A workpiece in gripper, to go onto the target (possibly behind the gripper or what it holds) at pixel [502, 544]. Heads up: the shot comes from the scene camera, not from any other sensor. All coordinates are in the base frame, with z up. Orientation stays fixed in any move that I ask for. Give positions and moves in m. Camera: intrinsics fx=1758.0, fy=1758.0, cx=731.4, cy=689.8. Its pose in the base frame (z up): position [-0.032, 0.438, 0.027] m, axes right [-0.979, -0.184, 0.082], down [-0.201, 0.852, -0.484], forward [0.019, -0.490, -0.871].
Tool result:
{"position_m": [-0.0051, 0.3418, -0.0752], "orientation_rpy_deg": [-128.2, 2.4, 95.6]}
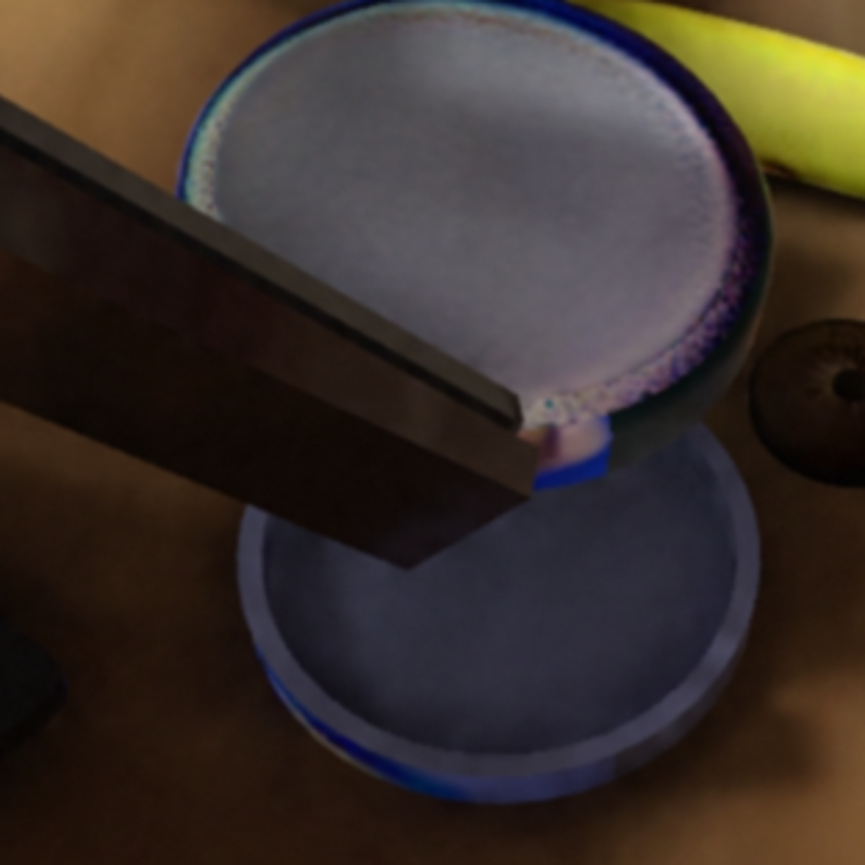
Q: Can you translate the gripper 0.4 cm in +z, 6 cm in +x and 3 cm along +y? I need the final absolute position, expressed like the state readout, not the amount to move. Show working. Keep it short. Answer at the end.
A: Now at [-0.0051, 0.3418, -0.0752]
Move by [0.0600, 0.0300, 0.0040]
x: -0.0051 + 0.0600 = 0.0549
y: 0.3418 + 0.0300 = 0.3718
z: -0.0752 + 0.0040 = -0.0712
Final answer: [0.0549, 0.3718, -0.0712]
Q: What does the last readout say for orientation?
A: [-128.2, 2.4, 95.6]
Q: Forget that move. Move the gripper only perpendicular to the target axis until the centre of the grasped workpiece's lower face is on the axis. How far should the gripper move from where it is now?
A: [-0.0048, 0.0146, 0.0000]
